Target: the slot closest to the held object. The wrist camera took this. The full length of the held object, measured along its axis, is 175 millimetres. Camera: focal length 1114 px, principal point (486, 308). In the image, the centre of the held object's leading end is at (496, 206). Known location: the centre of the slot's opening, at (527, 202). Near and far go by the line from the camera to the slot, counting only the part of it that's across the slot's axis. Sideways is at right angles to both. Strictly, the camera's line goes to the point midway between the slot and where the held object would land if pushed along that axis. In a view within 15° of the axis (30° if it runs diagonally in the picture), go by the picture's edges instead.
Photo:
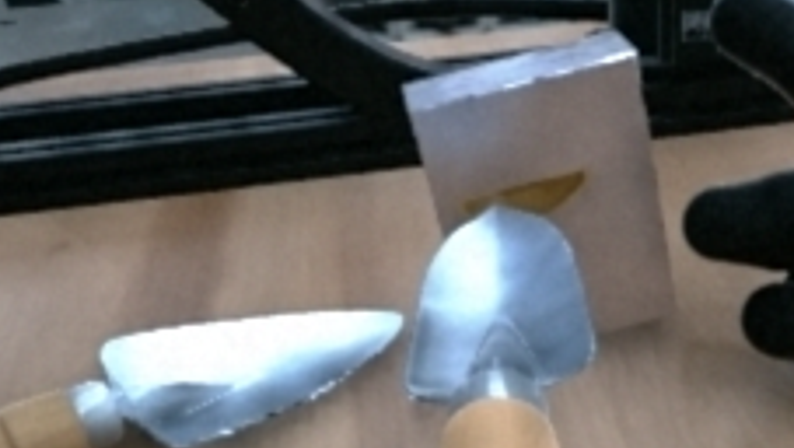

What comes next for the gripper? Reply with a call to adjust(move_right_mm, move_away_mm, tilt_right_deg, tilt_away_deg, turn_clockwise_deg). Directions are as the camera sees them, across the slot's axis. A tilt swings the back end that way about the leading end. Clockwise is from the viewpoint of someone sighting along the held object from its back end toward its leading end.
adjust(6.5, 9.7, 8, -1, 0)
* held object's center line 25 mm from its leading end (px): (498, 263)
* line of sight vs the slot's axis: 24°
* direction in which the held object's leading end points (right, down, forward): [0.00, -0.51, 0.86]
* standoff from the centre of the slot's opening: 18 mm
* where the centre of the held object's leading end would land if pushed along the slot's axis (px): (485, 176)
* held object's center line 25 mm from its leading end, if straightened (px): (514, 255)
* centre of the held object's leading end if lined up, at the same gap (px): (541, 233)
